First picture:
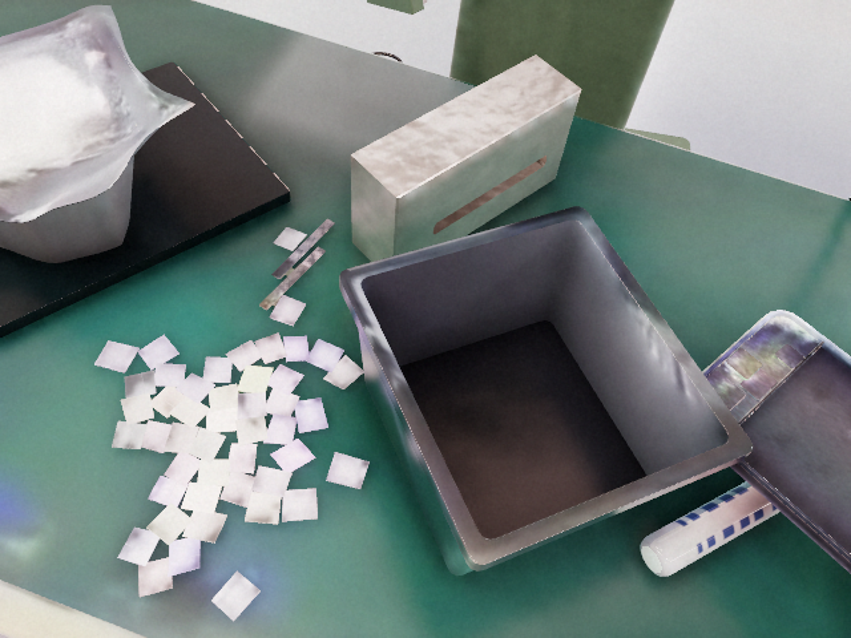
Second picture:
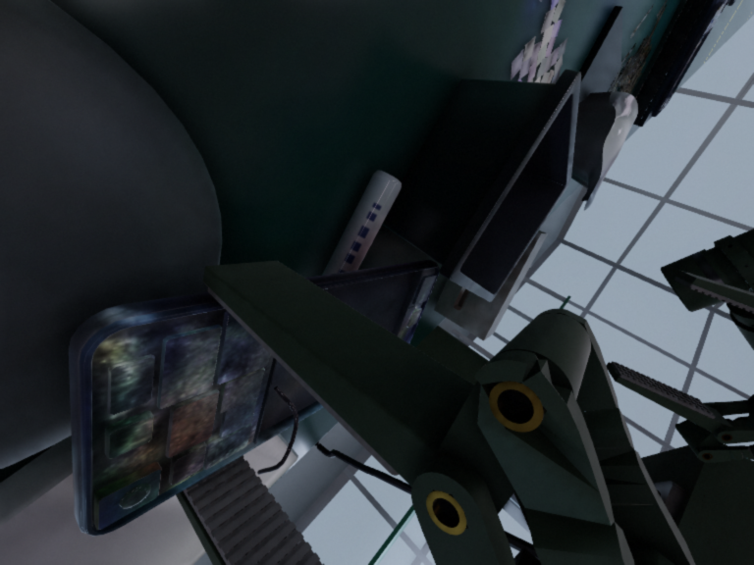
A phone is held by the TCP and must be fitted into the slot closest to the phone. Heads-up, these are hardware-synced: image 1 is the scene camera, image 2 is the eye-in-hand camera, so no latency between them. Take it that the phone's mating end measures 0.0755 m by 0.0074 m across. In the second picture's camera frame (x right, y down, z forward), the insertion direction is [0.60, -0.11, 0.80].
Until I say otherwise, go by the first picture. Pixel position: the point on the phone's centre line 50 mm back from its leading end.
(828, 438)

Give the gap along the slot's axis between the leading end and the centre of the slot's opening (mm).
132.4 mm

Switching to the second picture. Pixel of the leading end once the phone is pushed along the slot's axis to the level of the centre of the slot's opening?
(485, 288)

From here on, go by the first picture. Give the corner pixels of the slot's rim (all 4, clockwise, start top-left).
(434, 224), (547, 154), (544, 165), (432, 235)

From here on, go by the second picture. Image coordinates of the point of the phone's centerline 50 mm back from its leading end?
(371, 331)

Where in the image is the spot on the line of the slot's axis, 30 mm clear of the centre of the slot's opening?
(459, 279)

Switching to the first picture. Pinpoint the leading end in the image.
(724, 353)

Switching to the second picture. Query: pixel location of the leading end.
(417, 312)

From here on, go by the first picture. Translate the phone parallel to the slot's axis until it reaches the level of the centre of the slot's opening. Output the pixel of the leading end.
(502, 165)

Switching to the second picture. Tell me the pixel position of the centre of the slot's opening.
(471, 276)

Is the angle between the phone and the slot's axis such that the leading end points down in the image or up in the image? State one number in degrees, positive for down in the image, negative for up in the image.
-1.0

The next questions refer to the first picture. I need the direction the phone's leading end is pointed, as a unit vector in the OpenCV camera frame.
[-0.66, -0.64, 0.39]

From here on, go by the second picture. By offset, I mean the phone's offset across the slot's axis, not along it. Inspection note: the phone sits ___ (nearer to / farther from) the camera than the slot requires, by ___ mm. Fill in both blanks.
Nearer to, 9.8 mm

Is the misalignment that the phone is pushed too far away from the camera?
No

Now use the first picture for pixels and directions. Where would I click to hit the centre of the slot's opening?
(492, 193)

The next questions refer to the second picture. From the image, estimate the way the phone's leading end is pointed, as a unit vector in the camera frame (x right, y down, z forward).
[0.59, -0.12, 0.80]

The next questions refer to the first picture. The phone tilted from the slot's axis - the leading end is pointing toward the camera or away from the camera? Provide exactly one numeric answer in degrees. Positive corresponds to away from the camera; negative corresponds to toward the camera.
0.4

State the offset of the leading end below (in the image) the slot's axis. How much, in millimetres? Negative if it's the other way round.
-13.4

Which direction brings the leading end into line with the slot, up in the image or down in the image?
down

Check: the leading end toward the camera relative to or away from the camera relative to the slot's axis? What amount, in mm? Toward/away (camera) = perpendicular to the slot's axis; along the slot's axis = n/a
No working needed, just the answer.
toward, 11.5 mm

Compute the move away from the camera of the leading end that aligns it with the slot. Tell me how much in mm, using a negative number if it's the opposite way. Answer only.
11.5
